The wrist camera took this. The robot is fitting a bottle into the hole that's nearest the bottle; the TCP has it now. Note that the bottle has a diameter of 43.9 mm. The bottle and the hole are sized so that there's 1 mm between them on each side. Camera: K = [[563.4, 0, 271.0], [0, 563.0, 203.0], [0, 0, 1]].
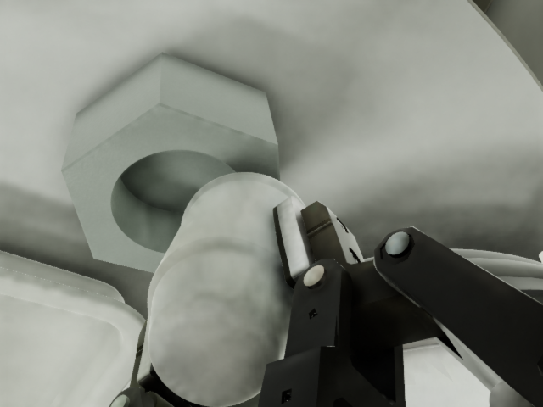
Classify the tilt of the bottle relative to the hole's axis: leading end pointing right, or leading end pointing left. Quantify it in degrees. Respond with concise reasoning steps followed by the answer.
Leading end at x=247, y=235
50 mm back along its center line: x=225, y=310
If it were straight, that would be at x=265, y=363
The difference has a component of 37.2 px left
At about 3.92 px/mm, that's 37.2 / 3.92 = 9.5 mm
Its back end leans asin(9.5 / 50) = 11° that way, so its leading end points right
Answer: right, 11 deg

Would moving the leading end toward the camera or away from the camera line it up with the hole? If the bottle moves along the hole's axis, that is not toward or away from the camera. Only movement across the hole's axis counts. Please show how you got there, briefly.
Leading end at x=247, y=235, hole at x=180, y=206
Gap along the axis ≈ 12.0 mm
Pushed straight in, it lands at x=244, y=211
Its miss has a component of 10.1 px away from the camera
Scale that way ≈ 2.22 px/mm
Offset = 10.1 / 2.22 = 4.5 mm
Answer: toward

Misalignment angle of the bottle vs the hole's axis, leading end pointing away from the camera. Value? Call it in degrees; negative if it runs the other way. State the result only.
22

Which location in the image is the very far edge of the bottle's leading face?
x=245, y=294

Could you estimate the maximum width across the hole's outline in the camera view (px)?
137 px

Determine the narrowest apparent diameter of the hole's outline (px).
104 px

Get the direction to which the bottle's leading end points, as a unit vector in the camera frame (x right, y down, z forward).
[0.07, -0.32, 0.95]
